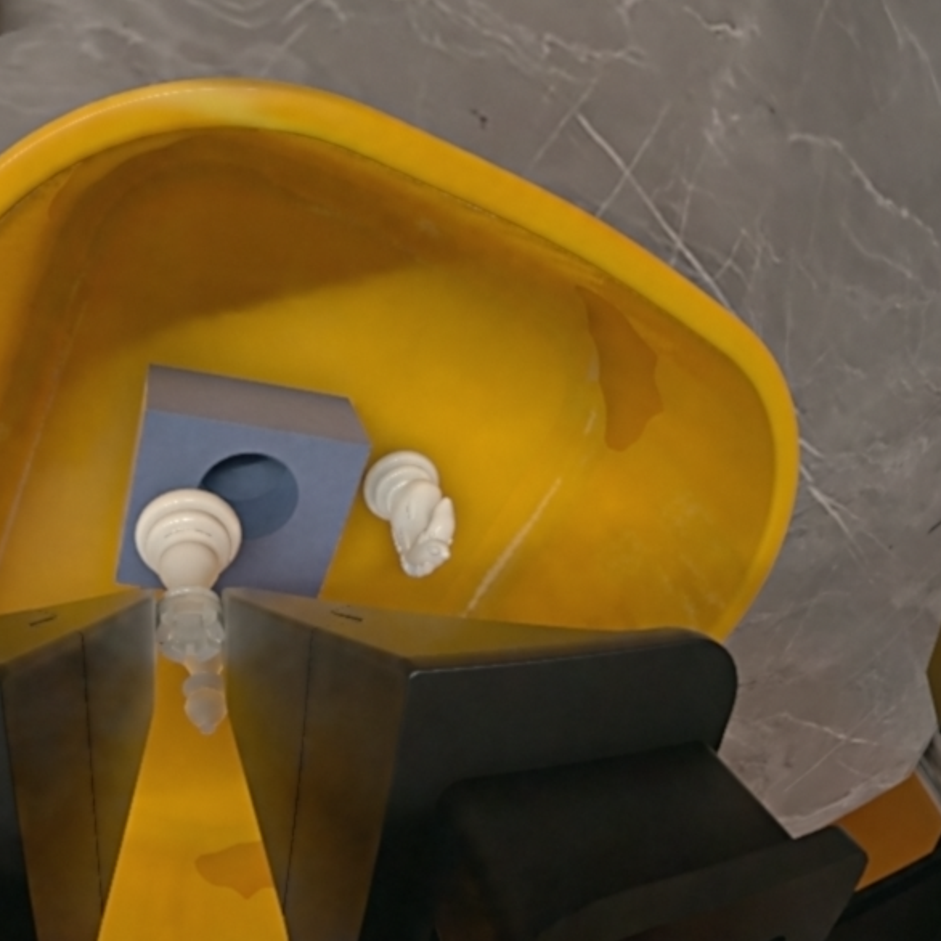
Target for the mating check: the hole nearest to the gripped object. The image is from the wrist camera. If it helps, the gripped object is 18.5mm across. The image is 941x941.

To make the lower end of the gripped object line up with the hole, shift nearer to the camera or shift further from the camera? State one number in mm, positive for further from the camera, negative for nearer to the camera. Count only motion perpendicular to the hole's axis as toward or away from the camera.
6.3

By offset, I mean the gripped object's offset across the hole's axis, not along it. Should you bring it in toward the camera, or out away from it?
Out away from it

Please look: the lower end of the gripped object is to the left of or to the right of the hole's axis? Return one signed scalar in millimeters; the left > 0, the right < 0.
11.9
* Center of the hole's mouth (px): (247, 497)
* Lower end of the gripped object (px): (188, 530)
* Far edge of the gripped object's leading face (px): (193, 571)
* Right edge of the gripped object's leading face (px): (239, 525)
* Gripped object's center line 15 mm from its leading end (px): (188, 583)
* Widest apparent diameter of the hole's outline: 103 px
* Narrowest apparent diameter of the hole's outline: 87 px
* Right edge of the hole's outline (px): (298, 492)
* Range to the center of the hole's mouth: 15.5 cm
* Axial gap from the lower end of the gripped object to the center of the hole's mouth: 18.8 mm
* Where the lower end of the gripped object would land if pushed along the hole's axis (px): (186, 477)
